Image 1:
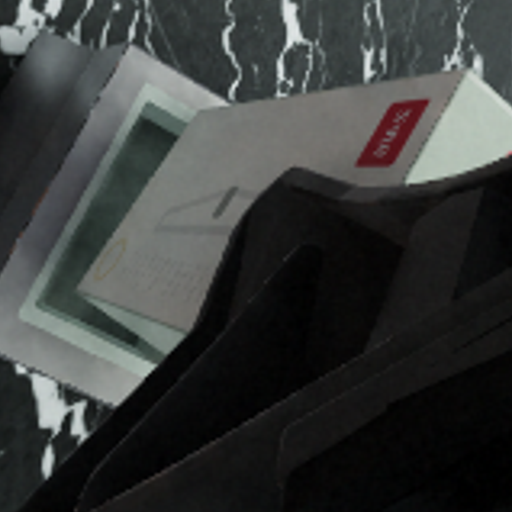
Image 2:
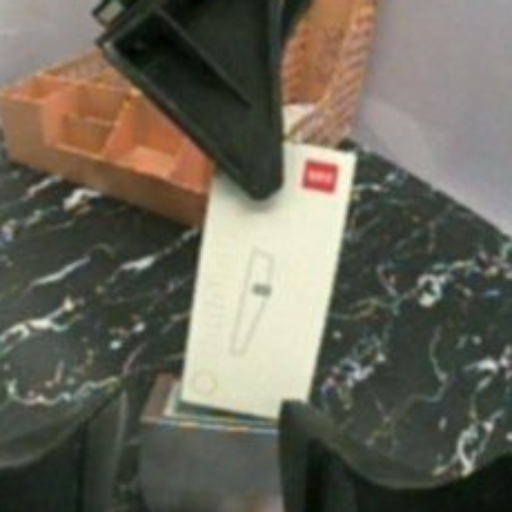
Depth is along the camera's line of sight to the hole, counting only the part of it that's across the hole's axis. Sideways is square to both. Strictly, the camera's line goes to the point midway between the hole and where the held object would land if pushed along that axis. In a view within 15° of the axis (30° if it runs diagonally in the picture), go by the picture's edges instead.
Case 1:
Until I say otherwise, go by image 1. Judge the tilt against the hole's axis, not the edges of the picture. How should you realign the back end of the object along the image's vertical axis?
Tilt it down

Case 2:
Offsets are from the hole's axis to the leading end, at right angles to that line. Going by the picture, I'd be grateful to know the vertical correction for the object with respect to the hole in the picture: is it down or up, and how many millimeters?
Down, 2 mm

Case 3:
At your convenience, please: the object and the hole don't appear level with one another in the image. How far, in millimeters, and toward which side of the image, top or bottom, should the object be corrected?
Toward the bottom, 2 mm

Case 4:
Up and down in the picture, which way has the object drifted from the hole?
Up

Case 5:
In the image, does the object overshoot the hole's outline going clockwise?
Yes.

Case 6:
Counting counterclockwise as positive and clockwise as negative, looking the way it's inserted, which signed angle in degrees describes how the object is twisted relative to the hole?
-7.5°

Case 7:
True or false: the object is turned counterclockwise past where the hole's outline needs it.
False

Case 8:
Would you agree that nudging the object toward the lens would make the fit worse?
No

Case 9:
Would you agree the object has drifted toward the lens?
No
